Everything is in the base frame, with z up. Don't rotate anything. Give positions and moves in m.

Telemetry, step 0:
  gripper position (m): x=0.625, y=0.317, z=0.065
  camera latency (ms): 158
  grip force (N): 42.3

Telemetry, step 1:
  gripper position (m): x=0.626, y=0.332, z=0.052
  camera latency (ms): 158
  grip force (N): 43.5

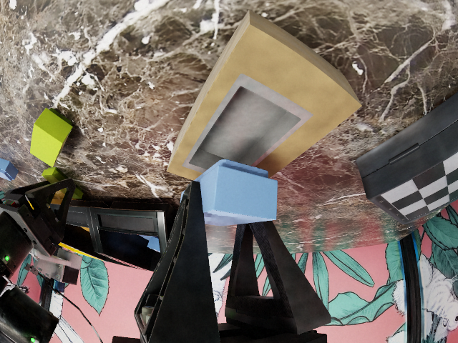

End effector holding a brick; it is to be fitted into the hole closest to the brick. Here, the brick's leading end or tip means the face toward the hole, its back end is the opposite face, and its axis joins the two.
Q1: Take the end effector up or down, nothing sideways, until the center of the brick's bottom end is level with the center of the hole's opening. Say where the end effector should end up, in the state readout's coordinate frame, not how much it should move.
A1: x=0.626, y=0.332, z=0.039
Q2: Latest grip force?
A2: 43.5 N
